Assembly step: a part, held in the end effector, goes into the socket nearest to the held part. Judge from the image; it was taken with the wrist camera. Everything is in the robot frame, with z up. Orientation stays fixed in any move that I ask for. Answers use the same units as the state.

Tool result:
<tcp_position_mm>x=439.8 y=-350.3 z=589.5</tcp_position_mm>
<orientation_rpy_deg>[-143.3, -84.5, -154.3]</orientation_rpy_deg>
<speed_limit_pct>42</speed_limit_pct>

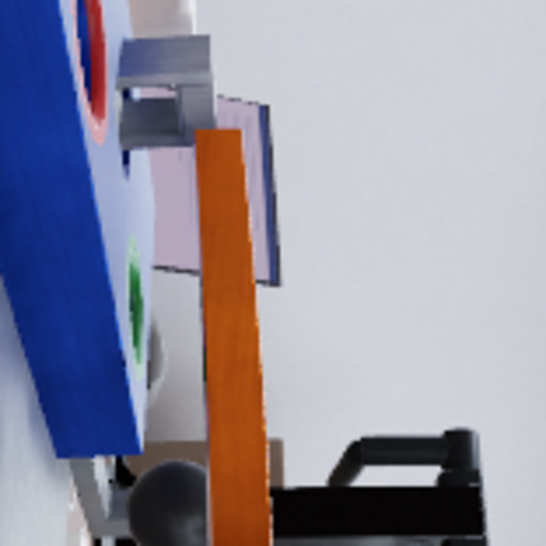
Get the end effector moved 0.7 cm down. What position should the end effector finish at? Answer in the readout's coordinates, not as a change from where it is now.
x=439.8 y=-350.3 z=582.5
